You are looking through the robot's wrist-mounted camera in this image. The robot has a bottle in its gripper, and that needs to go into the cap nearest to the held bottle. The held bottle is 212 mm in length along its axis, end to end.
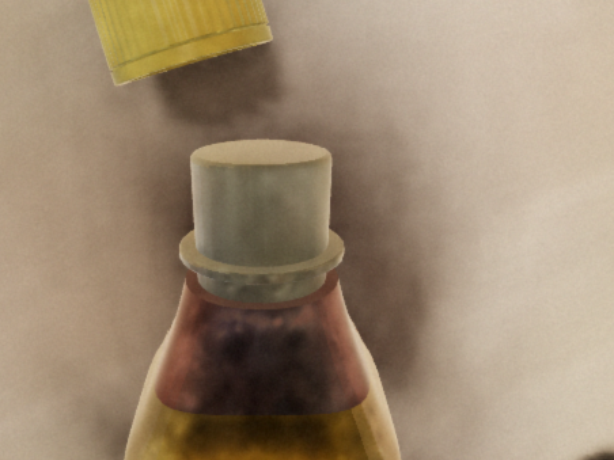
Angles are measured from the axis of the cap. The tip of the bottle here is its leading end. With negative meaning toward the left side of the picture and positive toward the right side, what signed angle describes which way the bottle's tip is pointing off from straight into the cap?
+14.2°

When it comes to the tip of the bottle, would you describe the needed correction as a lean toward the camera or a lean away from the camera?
Away

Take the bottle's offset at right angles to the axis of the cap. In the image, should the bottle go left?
Yes

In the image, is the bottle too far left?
No

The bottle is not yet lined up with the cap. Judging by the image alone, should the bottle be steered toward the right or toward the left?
Toward the left
